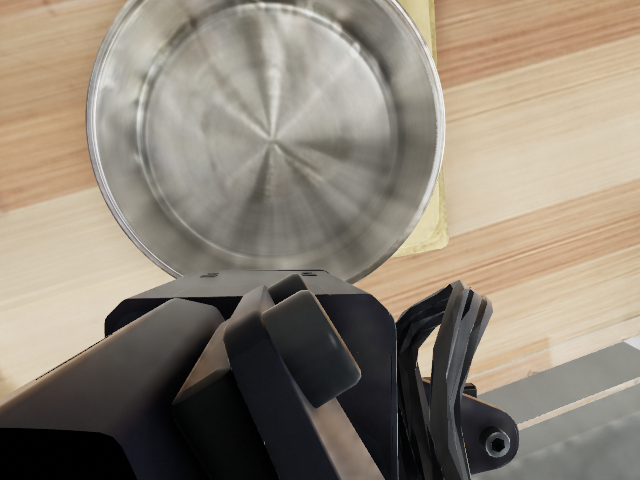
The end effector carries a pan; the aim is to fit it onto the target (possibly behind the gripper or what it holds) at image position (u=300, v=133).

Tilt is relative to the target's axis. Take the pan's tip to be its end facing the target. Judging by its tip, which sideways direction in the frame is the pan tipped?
Right

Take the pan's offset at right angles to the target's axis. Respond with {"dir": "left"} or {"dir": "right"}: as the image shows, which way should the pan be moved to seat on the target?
{"dir": "right"}

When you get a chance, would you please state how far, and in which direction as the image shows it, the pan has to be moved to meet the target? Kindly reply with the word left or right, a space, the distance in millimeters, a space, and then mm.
right 11.6 mm

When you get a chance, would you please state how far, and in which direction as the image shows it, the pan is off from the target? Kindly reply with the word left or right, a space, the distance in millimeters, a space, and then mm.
left 11.6 mm

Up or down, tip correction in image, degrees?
Up 4°

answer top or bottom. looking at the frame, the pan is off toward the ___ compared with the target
bottom
